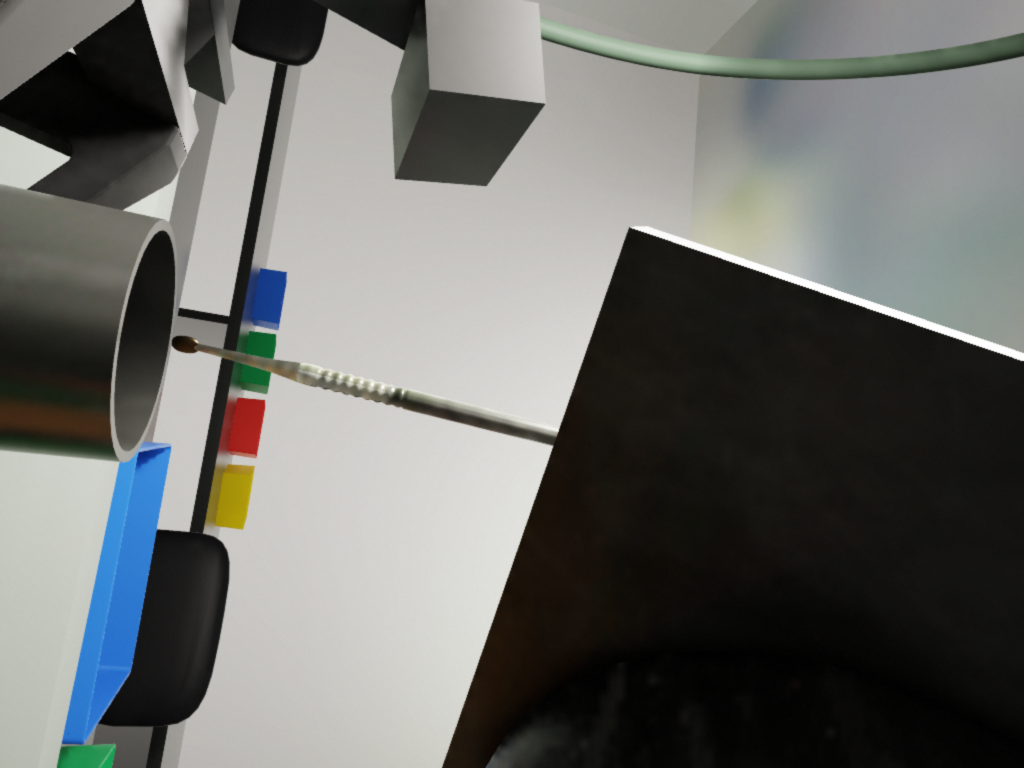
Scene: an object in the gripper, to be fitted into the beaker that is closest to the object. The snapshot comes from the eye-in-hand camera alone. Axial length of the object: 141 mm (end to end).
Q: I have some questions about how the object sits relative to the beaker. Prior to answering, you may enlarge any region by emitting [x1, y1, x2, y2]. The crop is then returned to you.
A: [30, 120, 400, 490]
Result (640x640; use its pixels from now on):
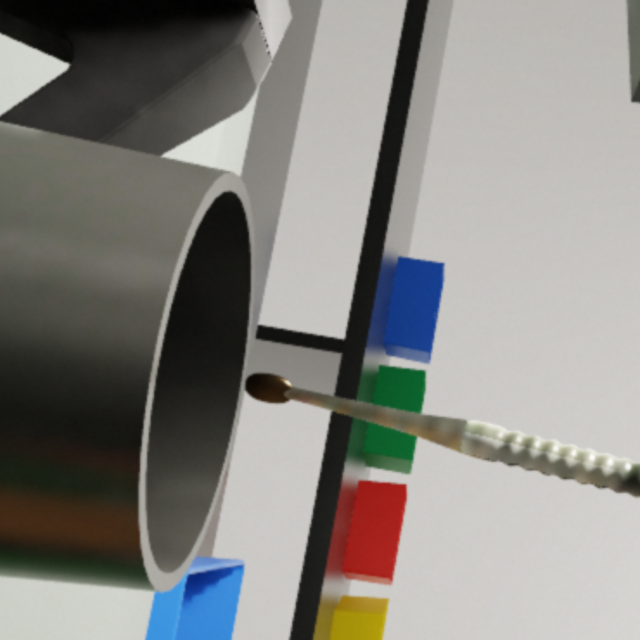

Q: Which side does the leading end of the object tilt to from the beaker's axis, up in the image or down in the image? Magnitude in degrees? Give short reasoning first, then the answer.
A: Leading end at (245, 382)
30 mm back along its center line: (514, 450)
If it were straight, that would be at (522, 426)
The difference has a component of 24.1 px down in the image
At about 8.59 px/mm, that's 24.1 / 8.59 = 2.8 mm
Its tail end leans asin(2.8 / 30) = 5° that way, so its leading end points up in the image
Answer: 5 degrees up

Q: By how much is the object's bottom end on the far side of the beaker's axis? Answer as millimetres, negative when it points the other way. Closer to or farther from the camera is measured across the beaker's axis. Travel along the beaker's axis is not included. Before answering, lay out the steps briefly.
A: Leading end at (245, 382), beaker at (204, 382)
Gap along the axis ≈ 4.0 mm
Pushed straight in, it lands at (206, 376)
Its miss has a component of 1.0 px farther from the camera
Scale that way ≈ 1.97 px/mm
Offset = 1.0 / 1.97 = 0.5 mm
Answer: 0.5

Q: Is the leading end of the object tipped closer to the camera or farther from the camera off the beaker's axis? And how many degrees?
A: 10 degrees farther

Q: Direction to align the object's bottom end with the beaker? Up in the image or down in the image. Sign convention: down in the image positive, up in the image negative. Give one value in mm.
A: 0.7

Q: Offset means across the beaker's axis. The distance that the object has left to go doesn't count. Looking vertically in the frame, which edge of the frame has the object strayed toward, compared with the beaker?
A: The top edge
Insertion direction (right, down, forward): [-0.94, -0.15, -0.30]
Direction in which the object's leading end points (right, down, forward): [-0.96, -0.25, -0.12]
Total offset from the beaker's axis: 0.8 mm
